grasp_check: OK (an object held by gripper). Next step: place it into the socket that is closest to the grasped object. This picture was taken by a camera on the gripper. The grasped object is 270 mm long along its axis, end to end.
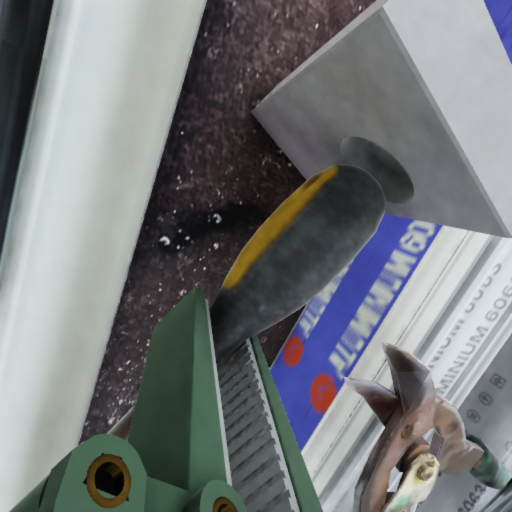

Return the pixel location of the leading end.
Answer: (368, 178)
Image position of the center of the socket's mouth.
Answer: (374, 171)
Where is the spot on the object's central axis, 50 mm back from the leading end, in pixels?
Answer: (272, 278)
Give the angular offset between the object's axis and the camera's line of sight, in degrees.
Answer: 70°
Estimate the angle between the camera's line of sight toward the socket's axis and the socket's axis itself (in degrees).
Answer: 66°
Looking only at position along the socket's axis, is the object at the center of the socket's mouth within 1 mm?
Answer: yes
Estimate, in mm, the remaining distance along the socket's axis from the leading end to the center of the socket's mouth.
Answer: 0.7 mm
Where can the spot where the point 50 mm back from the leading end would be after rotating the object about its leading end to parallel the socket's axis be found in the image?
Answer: (269, 276)
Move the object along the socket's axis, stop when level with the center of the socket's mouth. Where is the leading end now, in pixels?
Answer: (369, 176)
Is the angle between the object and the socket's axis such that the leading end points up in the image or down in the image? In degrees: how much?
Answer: up, 1°
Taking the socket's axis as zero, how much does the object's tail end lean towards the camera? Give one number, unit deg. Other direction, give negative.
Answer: -3
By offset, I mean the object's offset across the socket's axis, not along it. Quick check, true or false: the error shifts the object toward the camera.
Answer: False
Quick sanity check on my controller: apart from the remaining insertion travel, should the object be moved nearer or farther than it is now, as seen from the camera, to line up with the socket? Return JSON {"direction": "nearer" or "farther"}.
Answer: {"direction": "nearer"}
